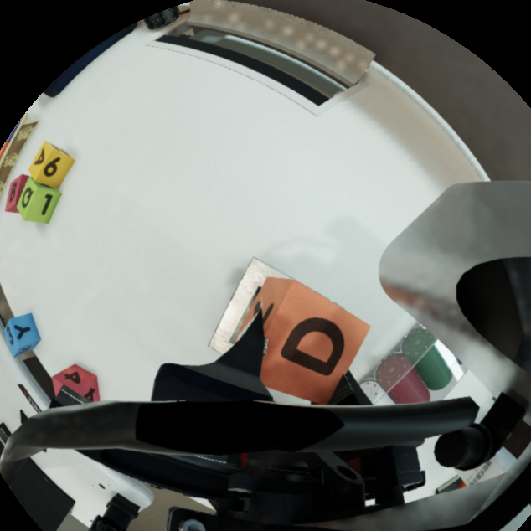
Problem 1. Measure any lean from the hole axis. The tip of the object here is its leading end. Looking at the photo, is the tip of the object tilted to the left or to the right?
To the left.

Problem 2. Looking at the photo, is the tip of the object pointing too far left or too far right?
It's pointing too far left.

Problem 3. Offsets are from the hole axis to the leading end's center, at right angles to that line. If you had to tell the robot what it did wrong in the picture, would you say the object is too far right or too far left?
I'd say it's too far right.

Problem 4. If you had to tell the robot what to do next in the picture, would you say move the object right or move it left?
I'd say move it left.

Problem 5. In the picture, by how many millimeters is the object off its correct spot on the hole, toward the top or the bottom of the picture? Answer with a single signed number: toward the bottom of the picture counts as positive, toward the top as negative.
-9.0 mm

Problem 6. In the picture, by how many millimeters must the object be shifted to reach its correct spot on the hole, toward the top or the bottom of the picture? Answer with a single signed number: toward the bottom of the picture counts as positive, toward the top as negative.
+9.0 mm
